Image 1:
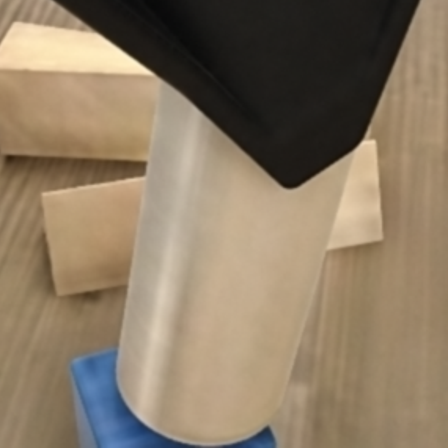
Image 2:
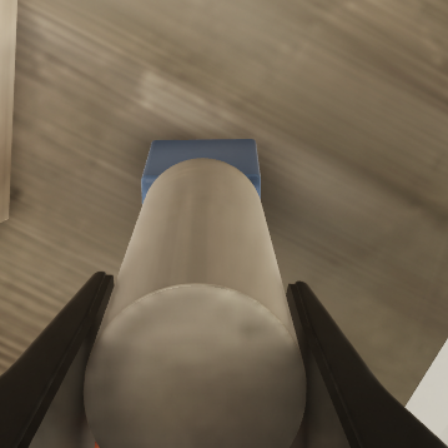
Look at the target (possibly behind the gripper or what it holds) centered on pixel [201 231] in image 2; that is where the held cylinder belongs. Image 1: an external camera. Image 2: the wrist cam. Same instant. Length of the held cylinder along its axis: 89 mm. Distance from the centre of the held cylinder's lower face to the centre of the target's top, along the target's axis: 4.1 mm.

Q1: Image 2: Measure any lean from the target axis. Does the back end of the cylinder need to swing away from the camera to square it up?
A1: Yes
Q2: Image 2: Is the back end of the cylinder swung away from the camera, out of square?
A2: No
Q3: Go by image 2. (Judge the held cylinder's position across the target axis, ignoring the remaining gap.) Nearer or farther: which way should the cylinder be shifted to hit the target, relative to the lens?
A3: Farther
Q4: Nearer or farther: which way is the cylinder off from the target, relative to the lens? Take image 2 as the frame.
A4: Nearer
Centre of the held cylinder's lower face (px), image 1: (200, 376)
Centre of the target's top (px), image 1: (170, 398)
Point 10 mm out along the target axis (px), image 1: (168, 361)
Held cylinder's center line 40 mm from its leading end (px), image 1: (238, 204)
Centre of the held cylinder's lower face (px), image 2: (202, 217)
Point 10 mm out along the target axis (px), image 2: (200, 249)
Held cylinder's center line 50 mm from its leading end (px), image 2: (199, 289)
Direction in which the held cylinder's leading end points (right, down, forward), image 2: [-0.04, -0.09, 0.99]
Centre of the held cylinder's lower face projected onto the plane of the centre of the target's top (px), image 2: (202, 210)
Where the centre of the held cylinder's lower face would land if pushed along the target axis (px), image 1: (200, 391)
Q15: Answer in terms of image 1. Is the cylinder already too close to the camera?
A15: No
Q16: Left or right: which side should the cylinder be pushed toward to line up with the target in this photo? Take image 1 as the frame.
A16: left
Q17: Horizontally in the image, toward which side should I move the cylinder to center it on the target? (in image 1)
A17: The left.
